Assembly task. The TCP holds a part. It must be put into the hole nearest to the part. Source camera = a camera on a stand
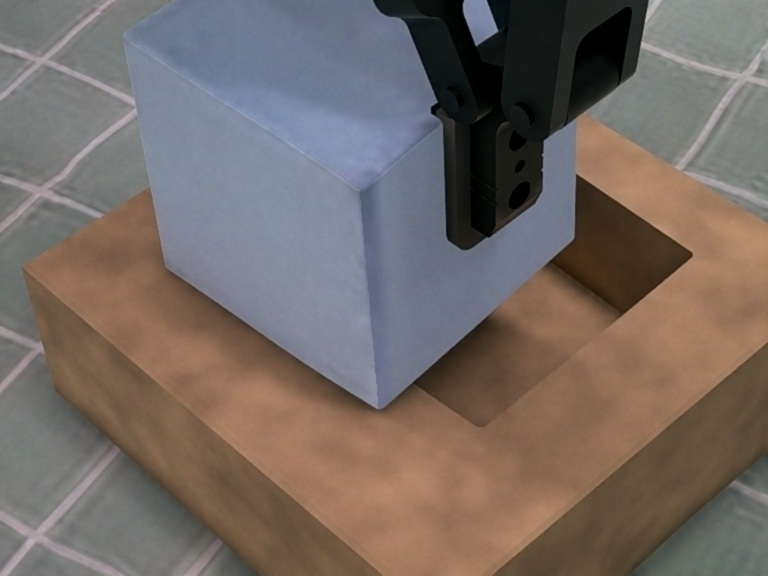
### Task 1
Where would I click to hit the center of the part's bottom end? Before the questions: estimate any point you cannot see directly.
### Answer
(375, 251)

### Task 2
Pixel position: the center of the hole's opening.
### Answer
(477, 255)

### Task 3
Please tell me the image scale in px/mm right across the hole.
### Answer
4.3

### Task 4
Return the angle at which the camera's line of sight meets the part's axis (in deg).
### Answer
45°

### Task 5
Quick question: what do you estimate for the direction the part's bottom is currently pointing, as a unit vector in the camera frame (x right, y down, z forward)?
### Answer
[0.06, 0.68, 0.73]

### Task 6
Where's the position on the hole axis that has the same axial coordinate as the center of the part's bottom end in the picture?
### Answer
(477, 251)

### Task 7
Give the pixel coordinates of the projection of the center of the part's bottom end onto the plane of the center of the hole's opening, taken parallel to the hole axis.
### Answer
(375, 254)

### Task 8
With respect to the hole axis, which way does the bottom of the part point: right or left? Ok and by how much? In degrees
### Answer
right, 1°

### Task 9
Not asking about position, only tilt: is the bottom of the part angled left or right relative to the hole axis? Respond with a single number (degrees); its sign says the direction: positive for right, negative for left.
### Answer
1

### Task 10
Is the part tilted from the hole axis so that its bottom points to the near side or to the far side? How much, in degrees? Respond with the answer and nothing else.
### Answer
far side, 1°

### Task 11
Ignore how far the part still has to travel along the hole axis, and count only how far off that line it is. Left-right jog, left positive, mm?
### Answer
-24.0 mm

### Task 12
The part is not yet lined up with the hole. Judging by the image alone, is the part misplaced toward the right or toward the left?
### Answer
Toward the left

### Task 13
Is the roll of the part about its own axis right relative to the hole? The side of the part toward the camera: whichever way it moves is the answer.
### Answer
yes

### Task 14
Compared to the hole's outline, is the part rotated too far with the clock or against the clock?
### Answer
against

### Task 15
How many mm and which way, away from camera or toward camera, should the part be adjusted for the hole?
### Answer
1.4 mm toward the camera.

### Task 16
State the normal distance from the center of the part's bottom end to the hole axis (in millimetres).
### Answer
24.1 mm
